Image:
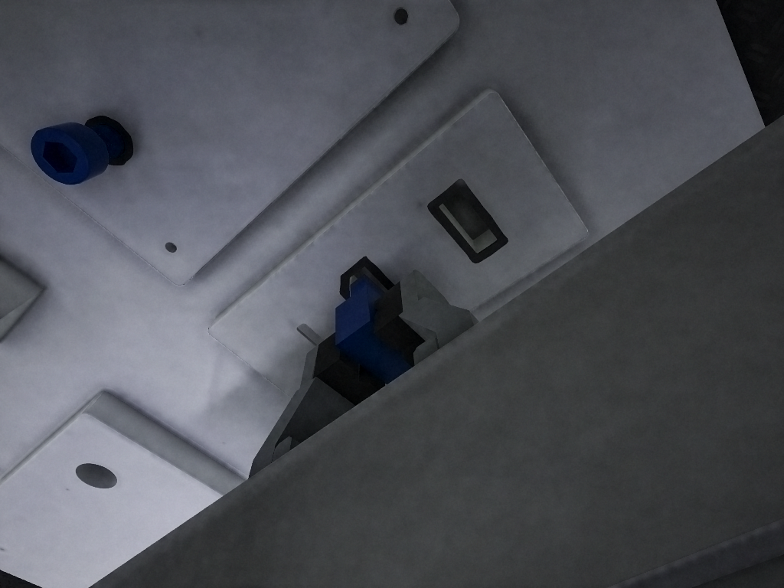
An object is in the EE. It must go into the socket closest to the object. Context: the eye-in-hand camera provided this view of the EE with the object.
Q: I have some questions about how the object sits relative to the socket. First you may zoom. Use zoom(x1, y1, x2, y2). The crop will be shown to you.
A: zoom(320, 240, 480, 400)
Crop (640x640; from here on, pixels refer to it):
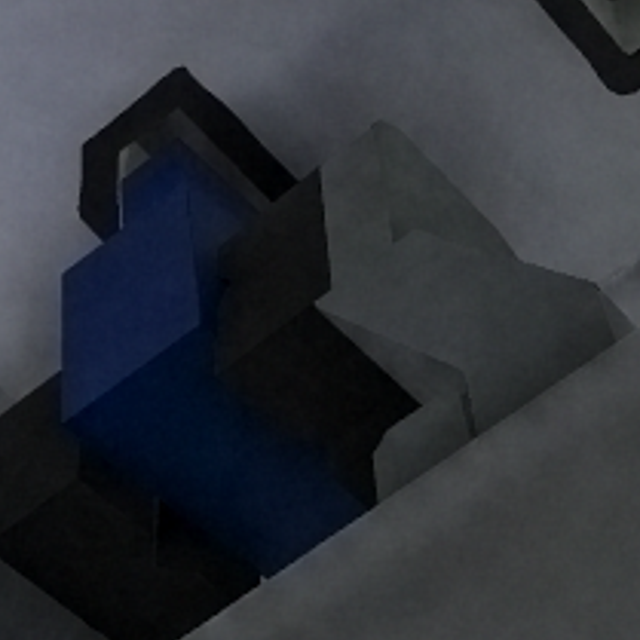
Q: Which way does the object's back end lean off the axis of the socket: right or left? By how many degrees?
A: Right, 9°
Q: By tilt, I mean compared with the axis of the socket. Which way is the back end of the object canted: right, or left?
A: It's canted right.
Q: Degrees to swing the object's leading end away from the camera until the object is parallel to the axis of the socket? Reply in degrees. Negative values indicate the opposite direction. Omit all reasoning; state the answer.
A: 3
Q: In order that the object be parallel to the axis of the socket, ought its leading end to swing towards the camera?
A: No
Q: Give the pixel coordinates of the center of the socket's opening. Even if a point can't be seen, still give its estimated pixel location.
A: (210, 222)
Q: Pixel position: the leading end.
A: (210, 230)
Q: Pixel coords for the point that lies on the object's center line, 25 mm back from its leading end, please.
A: (236, 450)
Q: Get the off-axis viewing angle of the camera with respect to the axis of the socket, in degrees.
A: 32°
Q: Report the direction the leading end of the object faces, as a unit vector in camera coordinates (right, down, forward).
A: [-0.11, -0.58, 0.81]
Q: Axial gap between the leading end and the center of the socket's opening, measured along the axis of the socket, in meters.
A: 0.002 m
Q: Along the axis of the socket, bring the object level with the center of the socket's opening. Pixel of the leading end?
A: (212, 219)
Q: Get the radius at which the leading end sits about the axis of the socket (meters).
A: 0.000 m
